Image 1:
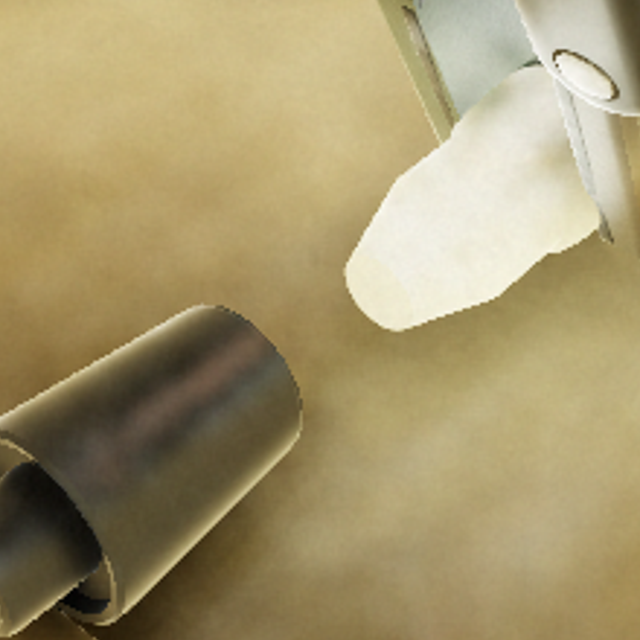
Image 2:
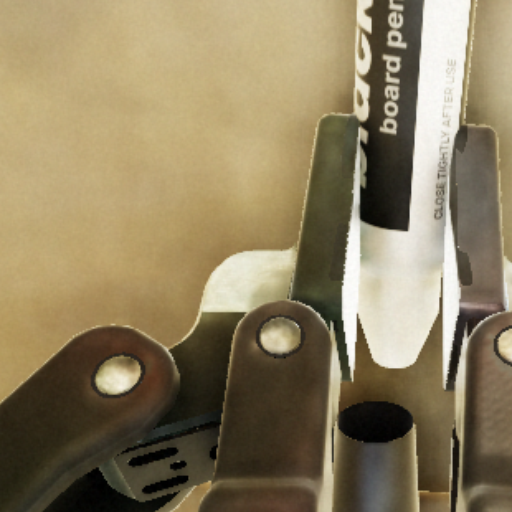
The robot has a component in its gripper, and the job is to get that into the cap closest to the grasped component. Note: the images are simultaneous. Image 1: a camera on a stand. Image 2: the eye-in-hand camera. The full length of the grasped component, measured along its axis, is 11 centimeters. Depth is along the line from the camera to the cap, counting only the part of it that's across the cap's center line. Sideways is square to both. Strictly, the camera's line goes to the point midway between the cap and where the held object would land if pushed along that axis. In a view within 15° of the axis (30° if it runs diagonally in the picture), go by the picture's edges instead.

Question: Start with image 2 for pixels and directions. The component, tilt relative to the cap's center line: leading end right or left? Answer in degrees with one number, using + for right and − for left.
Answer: -1
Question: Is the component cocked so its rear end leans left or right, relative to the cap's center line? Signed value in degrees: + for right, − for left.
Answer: 1
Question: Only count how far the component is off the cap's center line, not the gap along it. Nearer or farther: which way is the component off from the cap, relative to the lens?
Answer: Nearer
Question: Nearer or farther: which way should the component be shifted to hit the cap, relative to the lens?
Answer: Farther
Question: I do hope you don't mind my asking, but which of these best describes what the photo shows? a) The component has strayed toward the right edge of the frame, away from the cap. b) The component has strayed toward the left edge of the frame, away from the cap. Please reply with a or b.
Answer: a
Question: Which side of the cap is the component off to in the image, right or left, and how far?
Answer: Right, 3.2 mm
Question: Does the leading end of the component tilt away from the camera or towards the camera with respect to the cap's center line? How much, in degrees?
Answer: Away, 4°
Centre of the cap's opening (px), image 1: [237, 378]
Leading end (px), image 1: [378, 293]
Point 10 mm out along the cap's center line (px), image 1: [312, 321]
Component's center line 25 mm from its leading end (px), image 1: [542, 159]
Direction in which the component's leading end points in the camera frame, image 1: [-0.70, 0.50, -0.51]
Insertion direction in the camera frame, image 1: [-0.68, 0.46, -0.57]
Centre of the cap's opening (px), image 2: [375, 422]
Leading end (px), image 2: [394, 355]
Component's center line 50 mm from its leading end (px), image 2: [411, 84]
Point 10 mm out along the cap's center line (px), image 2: [376, 376]
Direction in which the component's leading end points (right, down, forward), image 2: [-0.09, 0.91, 0.41]
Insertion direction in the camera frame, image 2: [-0.06, 0.94, 0.35]
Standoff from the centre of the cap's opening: 15.3 mm
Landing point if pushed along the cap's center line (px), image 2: [391, 428]
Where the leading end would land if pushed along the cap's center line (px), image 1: [265, 381]
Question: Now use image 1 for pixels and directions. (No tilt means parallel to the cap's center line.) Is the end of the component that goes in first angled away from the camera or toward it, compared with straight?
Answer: away
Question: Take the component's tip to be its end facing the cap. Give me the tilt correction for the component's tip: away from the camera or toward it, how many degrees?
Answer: Toward the camera, 4°
